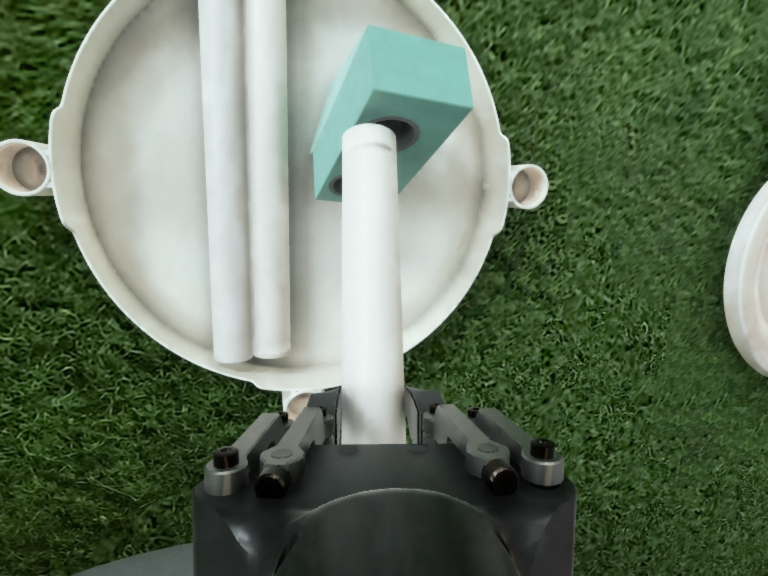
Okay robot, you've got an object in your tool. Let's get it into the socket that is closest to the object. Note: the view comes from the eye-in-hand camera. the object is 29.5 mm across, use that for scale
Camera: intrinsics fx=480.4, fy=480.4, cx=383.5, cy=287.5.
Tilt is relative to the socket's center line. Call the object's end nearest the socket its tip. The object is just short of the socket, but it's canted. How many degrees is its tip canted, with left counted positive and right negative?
-3°
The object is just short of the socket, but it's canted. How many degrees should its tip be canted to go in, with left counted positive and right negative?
+3°
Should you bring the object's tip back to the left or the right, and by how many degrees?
The left, 3°
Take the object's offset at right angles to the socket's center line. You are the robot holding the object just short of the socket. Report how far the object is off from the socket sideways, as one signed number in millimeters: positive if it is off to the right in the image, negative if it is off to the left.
-10.8 mm
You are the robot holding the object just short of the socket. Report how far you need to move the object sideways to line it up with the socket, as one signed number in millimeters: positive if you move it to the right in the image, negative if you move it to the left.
+10.8 mm
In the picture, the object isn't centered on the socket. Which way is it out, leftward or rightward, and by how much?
Leftward, 10.8 mm
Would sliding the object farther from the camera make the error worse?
No
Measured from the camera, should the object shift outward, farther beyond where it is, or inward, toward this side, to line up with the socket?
Outward
